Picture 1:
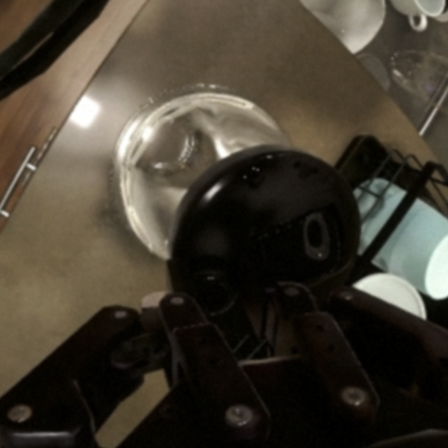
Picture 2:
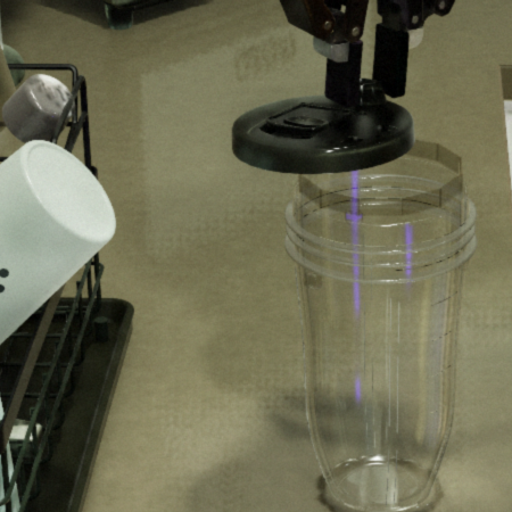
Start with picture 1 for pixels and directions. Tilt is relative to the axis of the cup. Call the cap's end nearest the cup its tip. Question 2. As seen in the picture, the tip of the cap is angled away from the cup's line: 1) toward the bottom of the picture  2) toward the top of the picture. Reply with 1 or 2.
2
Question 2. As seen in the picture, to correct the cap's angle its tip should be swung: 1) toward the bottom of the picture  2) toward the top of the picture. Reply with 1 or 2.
1
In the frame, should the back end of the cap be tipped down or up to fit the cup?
up
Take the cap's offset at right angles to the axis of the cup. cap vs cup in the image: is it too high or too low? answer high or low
low
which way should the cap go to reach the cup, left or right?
left
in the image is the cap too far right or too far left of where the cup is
too far right
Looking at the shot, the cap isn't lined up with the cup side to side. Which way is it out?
Right
